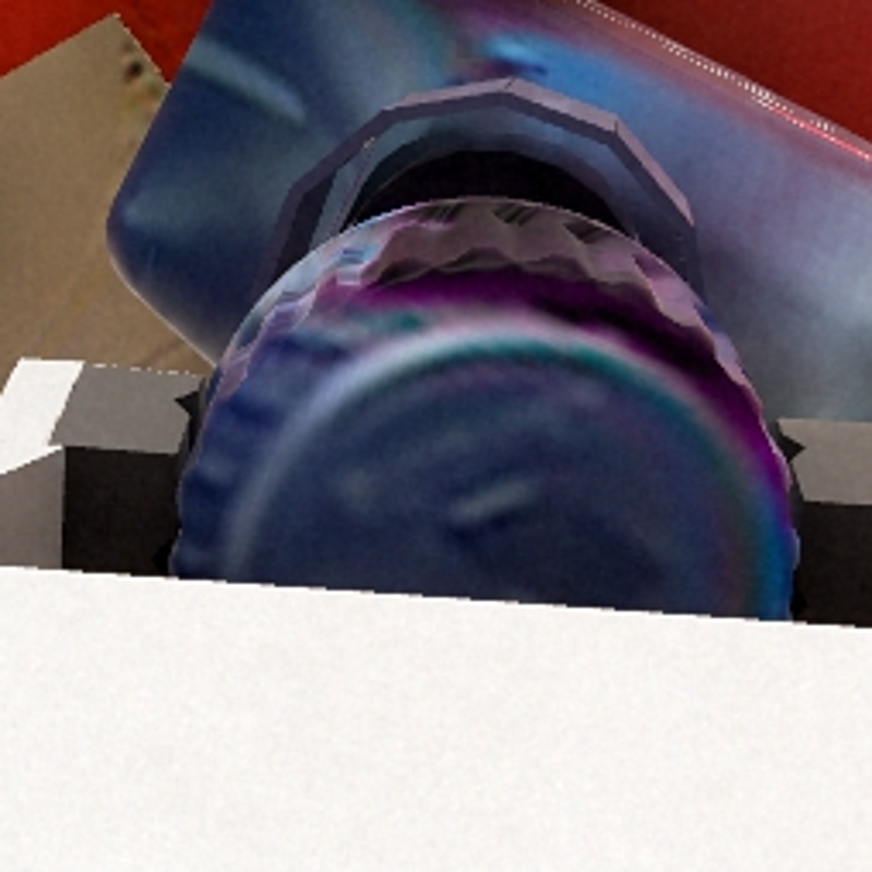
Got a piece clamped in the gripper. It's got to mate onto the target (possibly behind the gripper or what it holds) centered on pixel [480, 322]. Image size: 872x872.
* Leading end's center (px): (480, 481)
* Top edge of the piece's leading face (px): (479, 197)
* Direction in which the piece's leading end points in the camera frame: [-0.06, -0.06, 1.00]
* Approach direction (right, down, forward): [0.03, -0.07, 1.00]

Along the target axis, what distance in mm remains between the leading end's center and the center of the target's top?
Unclear when looking along the axis: about 8 to 27 mm. A side view would help.
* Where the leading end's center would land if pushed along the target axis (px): (490, 443)
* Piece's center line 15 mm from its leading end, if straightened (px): (467, 530)

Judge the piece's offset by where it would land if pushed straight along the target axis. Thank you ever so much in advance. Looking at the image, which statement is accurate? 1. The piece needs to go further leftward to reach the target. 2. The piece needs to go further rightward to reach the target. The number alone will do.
1

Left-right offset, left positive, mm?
-1 mm

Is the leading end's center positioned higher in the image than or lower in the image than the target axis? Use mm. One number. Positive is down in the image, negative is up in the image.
11

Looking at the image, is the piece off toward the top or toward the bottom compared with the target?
It's off toward the bottom of the image.

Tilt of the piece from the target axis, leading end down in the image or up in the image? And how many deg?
0.8 deg down
